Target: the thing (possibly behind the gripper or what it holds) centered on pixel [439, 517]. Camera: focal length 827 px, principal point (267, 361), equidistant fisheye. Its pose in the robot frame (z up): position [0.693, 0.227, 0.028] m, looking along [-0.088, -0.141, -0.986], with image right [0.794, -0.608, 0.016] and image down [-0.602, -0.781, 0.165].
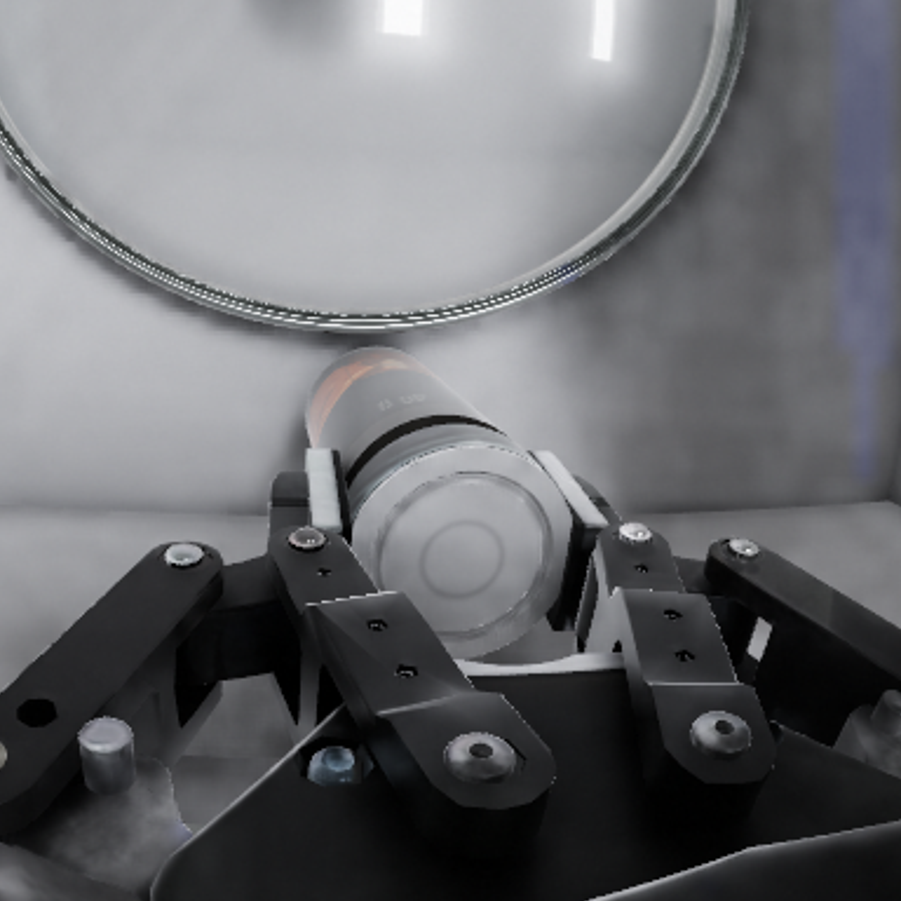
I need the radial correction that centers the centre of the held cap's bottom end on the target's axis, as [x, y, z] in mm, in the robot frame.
[0.0, -0.4, 0.0]
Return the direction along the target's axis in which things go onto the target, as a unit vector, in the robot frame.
[0.00, 0.00, -1.00]
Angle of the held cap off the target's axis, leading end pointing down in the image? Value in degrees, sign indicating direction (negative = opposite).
-3
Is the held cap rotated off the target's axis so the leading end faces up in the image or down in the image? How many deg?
Up, 3°
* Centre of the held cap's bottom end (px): (446, 529)
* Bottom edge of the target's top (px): (432, 611)
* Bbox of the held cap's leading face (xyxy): [337, 424, 551, 625]
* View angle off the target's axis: 24°
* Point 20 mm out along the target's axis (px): (464, 557)
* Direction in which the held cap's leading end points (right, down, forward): [-0.01, -0.22, 0.98]
